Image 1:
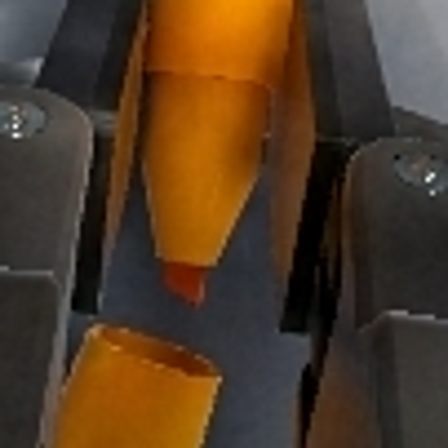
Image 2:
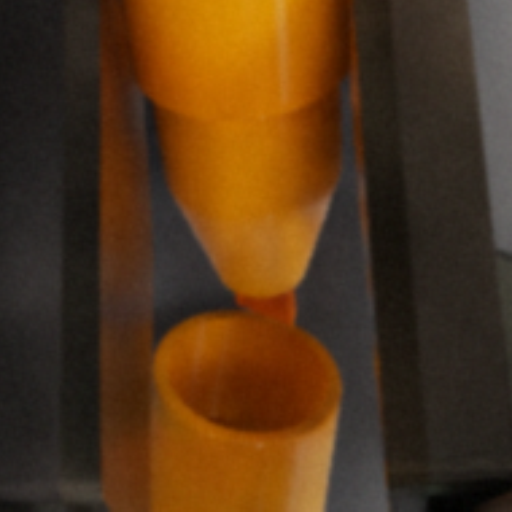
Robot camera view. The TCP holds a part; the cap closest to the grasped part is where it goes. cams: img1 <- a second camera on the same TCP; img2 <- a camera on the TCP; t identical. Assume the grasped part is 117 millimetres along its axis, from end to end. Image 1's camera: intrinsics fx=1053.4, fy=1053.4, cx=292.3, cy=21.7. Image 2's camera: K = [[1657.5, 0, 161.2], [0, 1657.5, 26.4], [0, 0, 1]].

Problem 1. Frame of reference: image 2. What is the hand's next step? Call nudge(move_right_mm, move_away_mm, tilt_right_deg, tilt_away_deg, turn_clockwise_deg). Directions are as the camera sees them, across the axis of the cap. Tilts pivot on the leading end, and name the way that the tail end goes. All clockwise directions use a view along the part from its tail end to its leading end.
nudge(-1.4, -0.9, 11, 3, 0)
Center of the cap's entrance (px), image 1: [155, 350]
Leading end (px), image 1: [185, 304]
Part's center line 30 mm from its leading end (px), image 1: [221, 47]
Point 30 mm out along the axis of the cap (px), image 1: [243, 101]
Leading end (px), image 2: [274, 317]
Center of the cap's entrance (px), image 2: [247, 372]
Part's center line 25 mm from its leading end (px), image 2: [251, 67]
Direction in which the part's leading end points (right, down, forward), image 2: [0.11, 0.84, 0.54]
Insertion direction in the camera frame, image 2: [-0.10, 0.84, 0.53]
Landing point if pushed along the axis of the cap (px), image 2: [264, 368]
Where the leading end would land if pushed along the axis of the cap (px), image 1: [167, 353]
